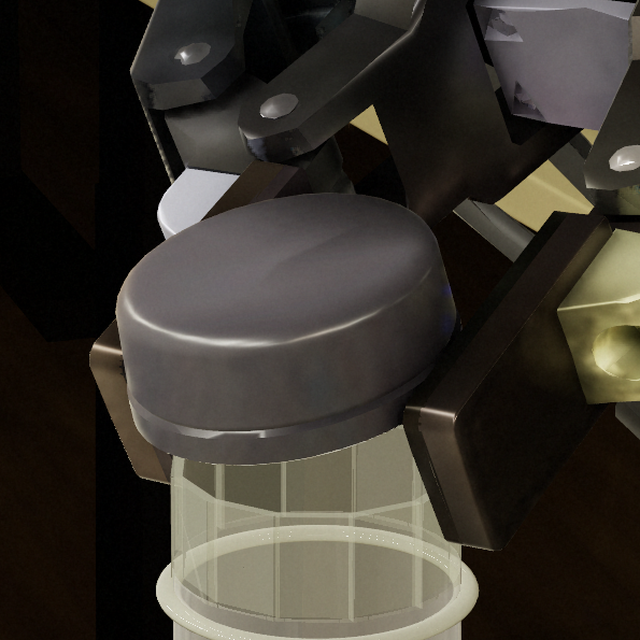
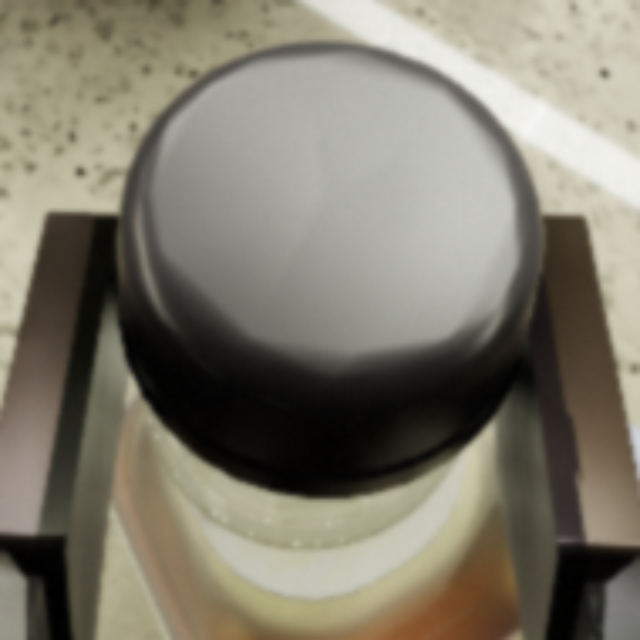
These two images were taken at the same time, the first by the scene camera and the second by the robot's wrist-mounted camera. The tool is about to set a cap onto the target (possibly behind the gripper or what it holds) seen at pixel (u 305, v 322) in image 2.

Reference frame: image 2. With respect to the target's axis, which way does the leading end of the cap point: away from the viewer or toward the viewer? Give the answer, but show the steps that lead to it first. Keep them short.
If it were straight, the cap would be seen about 18° from end-on
It's seen about 30° from end-on
Its tail end leans 30 - 18 = 12° away from the viewer, so its leading end points toward the viewer
Answer: Toward
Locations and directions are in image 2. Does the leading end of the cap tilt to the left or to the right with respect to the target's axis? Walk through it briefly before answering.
Leading end at (322, 290)
10 mm back along its center line: (328, 233)
If it were straight, that would be at (318, 254)
The difference has a component of 12.5 px to the right
At about 11.01 px/mm, that's 12.5 / 11.01 = 1.1 mm
Its tail end leans asin(1.1 / 10) = 6° that way, so its leading end points to the left
Answer: Left
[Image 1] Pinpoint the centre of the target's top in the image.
(315, 464)
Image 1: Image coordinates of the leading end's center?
(300, 381)
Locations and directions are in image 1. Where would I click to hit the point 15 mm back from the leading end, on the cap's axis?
(275, 268)
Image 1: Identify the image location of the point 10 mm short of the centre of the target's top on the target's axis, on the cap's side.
(315, 384)
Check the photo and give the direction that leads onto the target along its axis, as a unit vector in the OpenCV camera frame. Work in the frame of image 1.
[0.01, 0.94, 0.33]
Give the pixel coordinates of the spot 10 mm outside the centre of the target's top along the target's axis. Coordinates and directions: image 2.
(300, 290)
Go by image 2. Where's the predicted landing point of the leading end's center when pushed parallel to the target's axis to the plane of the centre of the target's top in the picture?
(326, 321)
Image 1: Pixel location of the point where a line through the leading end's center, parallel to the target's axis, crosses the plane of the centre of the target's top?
(300, 460)
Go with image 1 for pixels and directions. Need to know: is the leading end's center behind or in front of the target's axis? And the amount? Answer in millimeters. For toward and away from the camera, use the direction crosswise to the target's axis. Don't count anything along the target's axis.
Behind, 1.2 mm
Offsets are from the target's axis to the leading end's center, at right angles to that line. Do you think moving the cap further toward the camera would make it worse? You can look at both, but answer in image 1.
No
